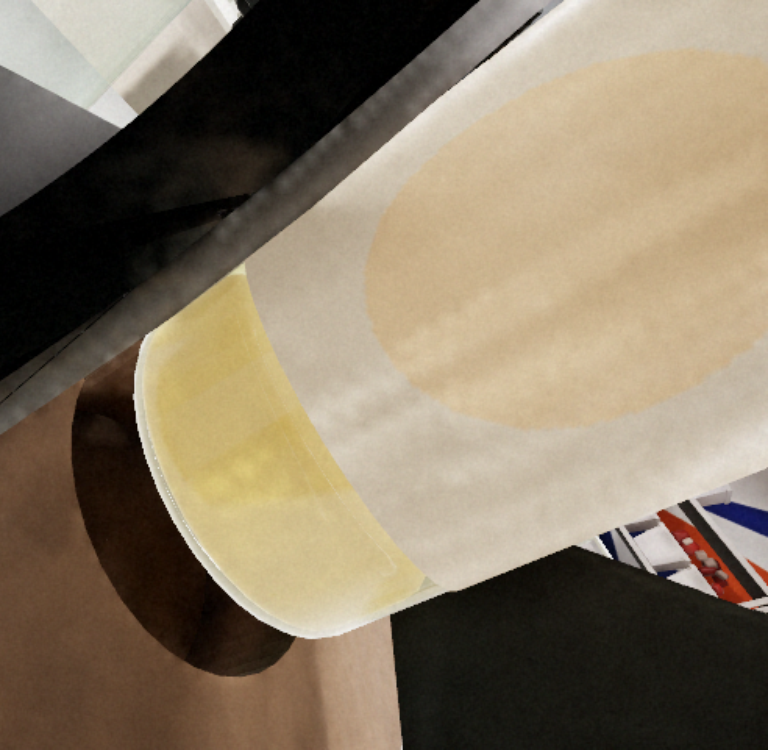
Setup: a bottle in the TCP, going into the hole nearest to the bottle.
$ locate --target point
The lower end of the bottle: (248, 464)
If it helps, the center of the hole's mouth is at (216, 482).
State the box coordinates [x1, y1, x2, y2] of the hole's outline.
[71, 340, 309, 677]
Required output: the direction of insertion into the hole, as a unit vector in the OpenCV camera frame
[-0.80, 0.48, 0.37]
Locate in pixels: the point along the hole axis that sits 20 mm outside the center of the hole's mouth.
(295, 441)
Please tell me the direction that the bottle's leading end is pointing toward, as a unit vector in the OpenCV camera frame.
[-0.80, 0.52, 0.31]
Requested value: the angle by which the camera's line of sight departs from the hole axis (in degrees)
56
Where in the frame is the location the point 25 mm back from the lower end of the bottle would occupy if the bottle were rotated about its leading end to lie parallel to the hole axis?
(356, 408)
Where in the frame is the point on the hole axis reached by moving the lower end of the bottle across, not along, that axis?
(249, 465)
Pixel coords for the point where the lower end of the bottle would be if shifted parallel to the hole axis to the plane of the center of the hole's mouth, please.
(215, 482)
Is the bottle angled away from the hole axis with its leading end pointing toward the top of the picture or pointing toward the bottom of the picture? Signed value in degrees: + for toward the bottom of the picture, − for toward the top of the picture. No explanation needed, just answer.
3
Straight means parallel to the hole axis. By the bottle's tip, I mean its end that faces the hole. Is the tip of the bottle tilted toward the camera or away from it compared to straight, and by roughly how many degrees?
Toward the camera, 3°
